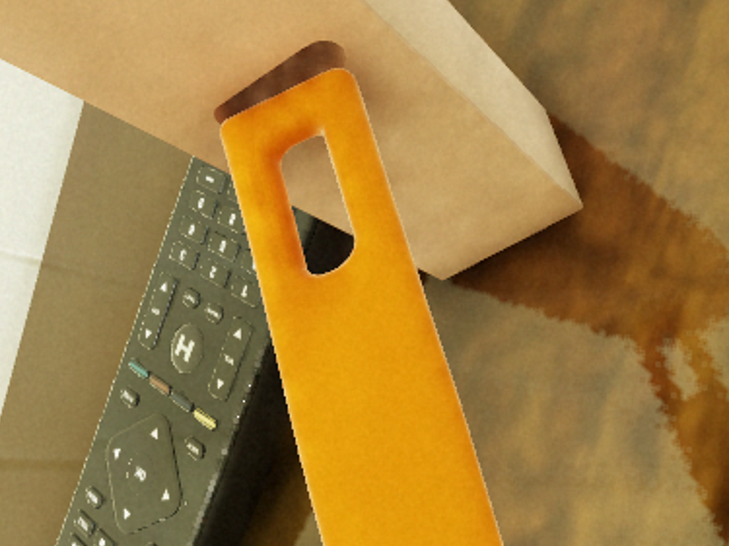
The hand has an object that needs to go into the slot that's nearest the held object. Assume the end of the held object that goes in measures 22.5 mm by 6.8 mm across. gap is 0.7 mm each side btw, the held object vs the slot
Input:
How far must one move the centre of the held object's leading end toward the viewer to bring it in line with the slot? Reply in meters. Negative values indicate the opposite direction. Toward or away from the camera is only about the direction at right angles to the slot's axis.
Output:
-0.0006

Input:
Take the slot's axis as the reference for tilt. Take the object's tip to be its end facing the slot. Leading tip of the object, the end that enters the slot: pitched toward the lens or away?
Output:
Away

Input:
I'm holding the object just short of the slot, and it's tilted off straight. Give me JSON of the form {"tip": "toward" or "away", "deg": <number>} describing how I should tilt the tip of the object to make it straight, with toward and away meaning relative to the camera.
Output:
{"tip": "toward", "deg": 2}

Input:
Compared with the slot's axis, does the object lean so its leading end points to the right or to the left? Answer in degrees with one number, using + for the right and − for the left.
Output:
-1

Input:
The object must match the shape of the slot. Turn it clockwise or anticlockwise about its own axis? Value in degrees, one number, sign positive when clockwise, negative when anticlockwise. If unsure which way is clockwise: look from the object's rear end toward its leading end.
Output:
-13

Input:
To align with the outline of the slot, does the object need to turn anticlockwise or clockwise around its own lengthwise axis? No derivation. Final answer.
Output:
Anticlockwise
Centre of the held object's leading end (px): (285, 98)
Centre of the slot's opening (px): (280, 87)
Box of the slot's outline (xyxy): [214, 41, 346, 130]
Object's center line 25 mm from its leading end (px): (324, 235)
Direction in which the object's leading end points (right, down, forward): [-0.30, -0.87, 0.38]
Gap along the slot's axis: 0.0026 m
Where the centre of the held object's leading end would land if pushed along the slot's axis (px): (281, 85)
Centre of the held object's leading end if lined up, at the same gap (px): (283, 101)
